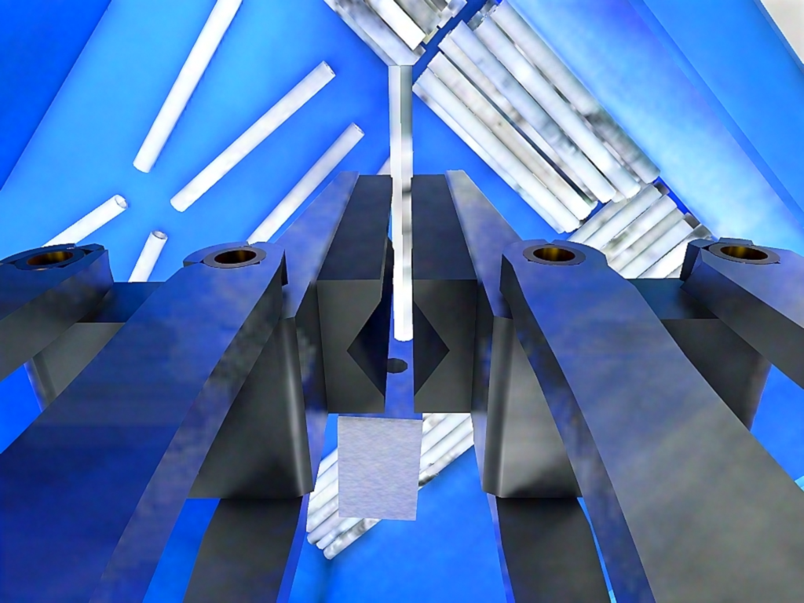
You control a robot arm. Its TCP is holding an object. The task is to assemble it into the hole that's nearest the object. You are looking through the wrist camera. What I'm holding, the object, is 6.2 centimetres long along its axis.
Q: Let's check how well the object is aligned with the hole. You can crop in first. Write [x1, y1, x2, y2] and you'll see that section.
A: [310, 180, 530, 400]
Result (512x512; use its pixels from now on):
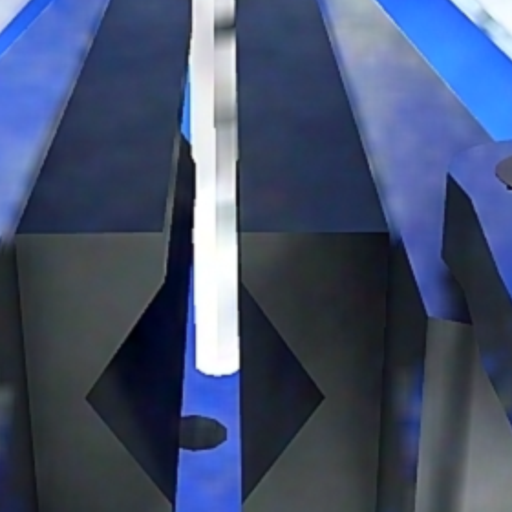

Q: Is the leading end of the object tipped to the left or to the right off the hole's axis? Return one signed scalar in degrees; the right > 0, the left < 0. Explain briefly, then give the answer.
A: Leading end at (218, 364)
30 mm back along its center line: (213, 93)
If it were straight, that would be at (232, 95)
The difference has a component of 18.8 px to the left
At about 10.29 px/mm, that's 18.8 / 10.29 = 1.8 mm
Its tail end leans asin(1.8 / 30) = 3° that way, so its leading end points to the right
Final answer: +3

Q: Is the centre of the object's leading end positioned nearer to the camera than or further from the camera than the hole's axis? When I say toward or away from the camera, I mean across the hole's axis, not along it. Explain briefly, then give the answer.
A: Leading end at (218, 364), hole at (194, 432)
Gap along the axis ≈ 7.3 mm
Pushed straight in, it lands at (215, 421)
Its miss has a component of 12.1 px further from the camera
Scale that way ≈ 4.95 px/mm
Offset = 12.1 / 4.95 = 2.4 mm
Final answer: further

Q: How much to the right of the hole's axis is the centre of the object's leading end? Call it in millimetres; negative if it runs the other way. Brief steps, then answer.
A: Leading end at (218, 364), hole at (194, 432)
Gap along the axis ≈ 7.3 mm
Pushed straight in, it lands at (215, 421)
Its miss has a component of 20.6 px to the right
Scale that way ≈ 9.14 px/mm
Offset = 20.6 / 9.14 = 2.3 mm
Final answer: +2.3
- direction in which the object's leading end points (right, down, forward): [0.02, 0.90, 0.43]
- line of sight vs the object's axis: 61°
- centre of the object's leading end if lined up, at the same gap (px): (197, 374)
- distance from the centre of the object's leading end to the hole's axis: 3.3 mm
